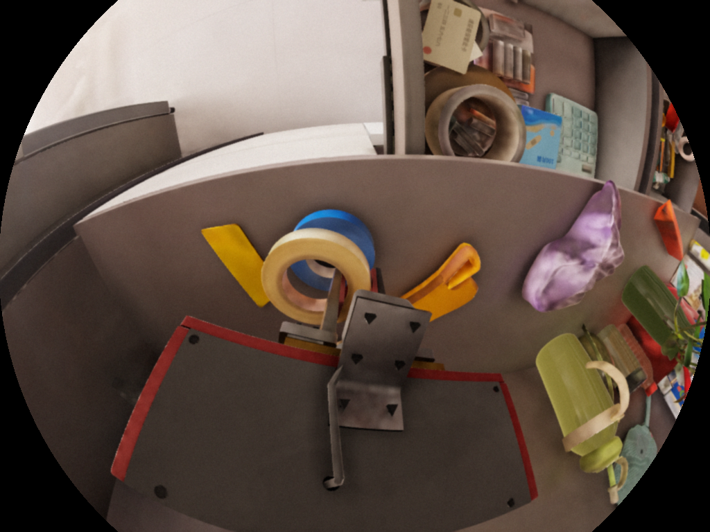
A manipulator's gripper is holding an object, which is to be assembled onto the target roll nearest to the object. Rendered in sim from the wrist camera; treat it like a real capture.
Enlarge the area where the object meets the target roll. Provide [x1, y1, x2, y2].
[240, 140, 410, 310]
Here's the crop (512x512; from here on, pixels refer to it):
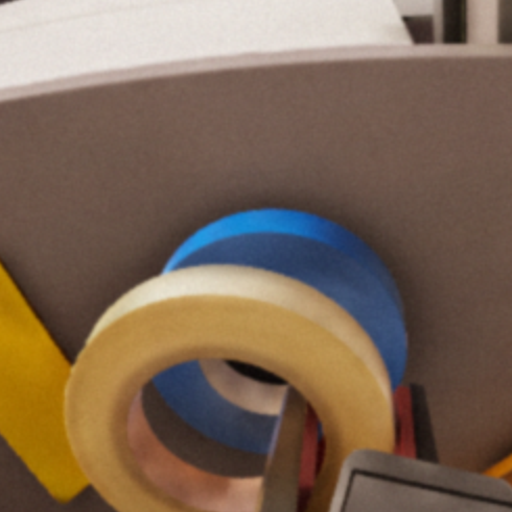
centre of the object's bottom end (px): (233, 407)
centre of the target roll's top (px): (272, 354)
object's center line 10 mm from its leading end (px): (226, 434)
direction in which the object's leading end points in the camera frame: [0.02, -0.57, 0.82]
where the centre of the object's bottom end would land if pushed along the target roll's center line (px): (249, 337)
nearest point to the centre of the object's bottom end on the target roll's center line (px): (260, 425)
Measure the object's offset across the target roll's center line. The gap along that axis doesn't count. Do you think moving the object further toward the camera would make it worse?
Yes
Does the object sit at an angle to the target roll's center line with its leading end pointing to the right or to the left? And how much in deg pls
0°
